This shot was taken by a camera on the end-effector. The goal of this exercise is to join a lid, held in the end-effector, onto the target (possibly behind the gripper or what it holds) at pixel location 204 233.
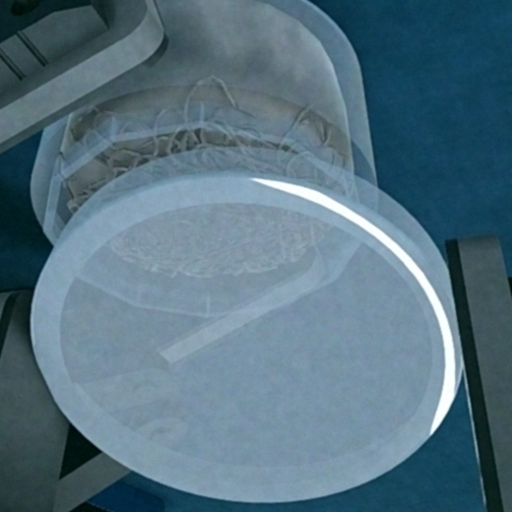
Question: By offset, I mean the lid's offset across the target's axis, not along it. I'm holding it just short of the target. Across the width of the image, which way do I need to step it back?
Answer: To the left.

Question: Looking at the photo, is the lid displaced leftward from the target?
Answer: No

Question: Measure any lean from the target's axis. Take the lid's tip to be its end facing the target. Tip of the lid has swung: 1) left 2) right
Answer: 2

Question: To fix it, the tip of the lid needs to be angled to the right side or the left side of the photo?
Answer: It needs to be angled to the left side.

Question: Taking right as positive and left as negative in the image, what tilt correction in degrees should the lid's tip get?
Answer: -5.6°

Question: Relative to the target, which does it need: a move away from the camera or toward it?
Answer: away

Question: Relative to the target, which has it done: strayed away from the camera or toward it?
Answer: toward

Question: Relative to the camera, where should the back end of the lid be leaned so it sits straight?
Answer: Away from the camera

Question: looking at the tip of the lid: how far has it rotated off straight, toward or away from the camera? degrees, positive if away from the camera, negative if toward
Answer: +17.8°
